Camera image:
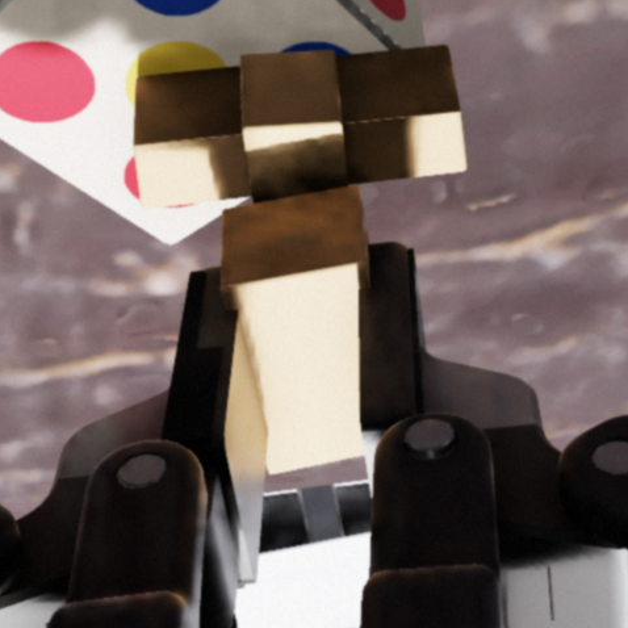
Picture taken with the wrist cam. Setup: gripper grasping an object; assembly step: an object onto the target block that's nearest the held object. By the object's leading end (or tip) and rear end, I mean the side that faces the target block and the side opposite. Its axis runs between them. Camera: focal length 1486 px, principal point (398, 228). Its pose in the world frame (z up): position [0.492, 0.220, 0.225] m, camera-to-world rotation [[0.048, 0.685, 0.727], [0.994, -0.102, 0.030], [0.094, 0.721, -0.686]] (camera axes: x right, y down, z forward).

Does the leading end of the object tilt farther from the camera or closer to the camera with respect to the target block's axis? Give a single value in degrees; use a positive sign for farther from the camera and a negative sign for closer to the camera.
5
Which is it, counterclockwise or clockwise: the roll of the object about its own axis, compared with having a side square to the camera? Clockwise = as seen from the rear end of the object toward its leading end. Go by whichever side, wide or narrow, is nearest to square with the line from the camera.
counterclockwise
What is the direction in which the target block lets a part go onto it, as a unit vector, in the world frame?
[0.00, 0.00, -1.00]
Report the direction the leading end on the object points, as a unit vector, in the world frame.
[0.08, 0.01, -1.00]
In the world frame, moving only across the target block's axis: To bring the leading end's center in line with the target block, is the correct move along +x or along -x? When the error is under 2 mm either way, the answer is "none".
-x
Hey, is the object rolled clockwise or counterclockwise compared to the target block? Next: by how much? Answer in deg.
counterclockwise, 4 degrees
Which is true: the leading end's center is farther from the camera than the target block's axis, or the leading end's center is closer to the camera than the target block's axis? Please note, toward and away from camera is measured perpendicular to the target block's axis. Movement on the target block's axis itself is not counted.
farther
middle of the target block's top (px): (306, 239)
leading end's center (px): (310, 295)
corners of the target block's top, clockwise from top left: (238, 129), (343, 119), (364, 333), (273, 342)
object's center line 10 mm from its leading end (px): (313, 349)
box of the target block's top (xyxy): [238, 119, 364, 342]
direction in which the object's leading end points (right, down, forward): [-0.08, -0.66, 0.74]
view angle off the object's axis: 44 degrees
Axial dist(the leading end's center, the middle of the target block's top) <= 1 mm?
no
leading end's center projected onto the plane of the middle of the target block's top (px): (308, 263)
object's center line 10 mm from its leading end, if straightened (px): (314, 353)
